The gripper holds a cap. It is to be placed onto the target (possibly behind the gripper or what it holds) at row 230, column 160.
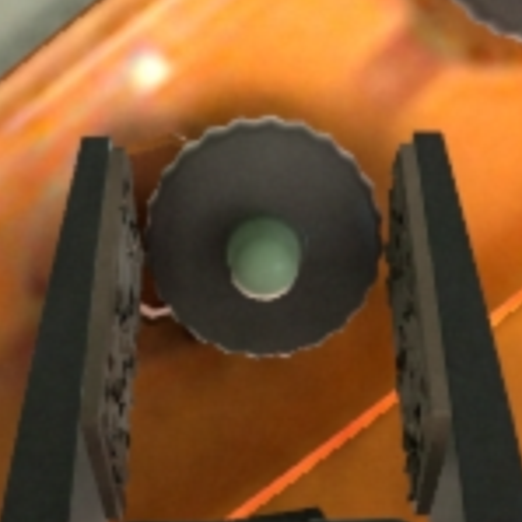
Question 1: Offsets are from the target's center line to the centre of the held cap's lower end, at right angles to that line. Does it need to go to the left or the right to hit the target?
left
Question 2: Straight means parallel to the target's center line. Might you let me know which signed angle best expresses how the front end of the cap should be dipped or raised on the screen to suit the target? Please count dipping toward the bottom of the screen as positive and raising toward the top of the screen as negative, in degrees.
+7°
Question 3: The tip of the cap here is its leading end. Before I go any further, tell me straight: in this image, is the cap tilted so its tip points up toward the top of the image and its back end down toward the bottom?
Yes
